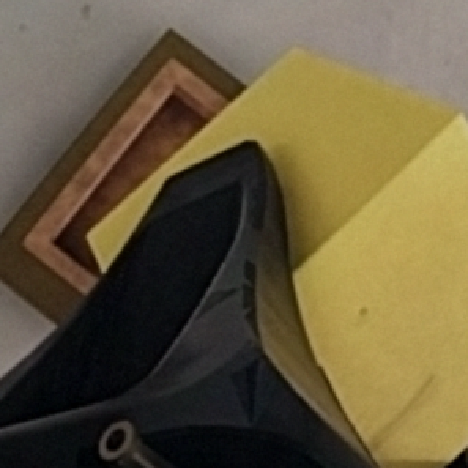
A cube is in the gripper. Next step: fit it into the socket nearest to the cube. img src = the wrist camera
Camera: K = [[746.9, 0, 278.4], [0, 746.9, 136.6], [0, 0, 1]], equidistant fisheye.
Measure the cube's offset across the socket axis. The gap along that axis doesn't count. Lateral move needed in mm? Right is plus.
-10.9 mm

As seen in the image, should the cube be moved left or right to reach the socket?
Left

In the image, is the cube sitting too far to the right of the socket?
Yes

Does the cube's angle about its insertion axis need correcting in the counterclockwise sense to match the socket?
Yes.

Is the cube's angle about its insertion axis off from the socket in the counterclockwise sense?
No.

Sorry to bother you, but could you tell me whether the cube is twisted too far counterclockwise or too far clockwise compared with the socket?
Clockwise

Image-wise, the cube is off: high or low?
Low

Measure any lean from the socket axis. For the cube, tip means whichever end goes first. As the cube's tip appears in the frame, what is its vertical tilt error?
Tip tilted up

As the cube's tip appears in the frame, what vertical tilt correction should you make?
Tip tilted down

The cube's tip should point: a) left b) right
b

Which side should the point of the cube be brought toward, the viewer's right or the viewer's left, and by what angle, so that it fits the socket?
The viewer's right, 12°

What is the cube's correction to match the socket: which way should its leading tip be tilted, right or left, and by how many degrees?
Right, 12 degrees
